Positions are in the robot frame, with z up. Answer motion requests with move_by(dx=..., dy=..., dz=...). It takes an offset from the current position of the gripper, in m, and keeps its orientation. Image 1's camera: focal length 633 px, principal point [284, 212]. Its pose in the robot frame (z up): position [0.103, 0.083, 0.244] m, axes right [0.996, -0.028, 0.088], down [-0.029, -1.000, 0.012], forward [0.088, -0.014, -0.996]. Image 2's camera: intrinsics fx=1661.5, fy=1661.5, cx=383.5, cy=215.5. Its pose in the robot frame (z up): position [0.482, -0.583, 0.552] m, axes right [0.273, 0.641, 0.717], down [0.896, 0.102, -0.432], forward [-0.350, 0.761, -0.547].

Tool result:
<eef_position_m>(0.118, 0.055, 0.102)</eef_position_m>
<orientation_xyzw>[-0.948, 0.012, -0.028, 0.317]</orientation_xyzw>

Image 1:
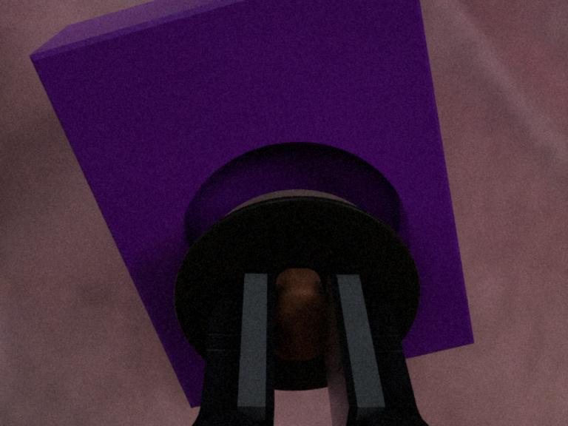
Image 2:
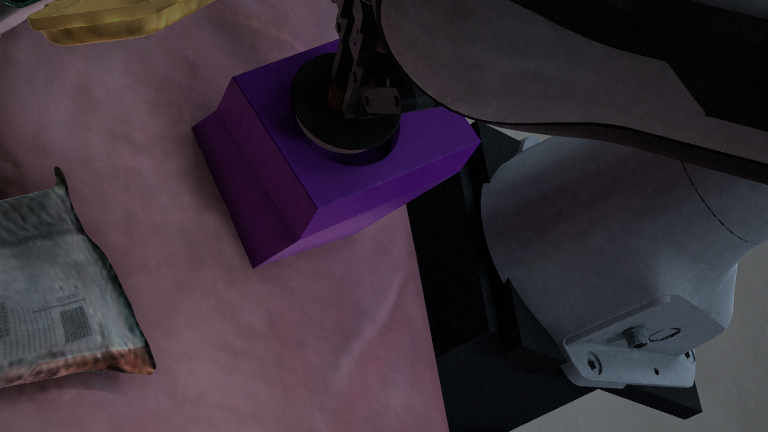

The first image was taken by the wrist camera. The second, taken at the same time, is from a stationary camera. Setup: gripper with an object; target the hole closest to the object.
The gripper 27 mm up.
move_by(dx=0.000, dy=0.000, dz=0.027)
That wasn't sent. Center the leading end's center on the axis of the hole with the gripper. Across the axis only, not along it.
move_by(dx=0.000, dy=0.004, dz=0.002)
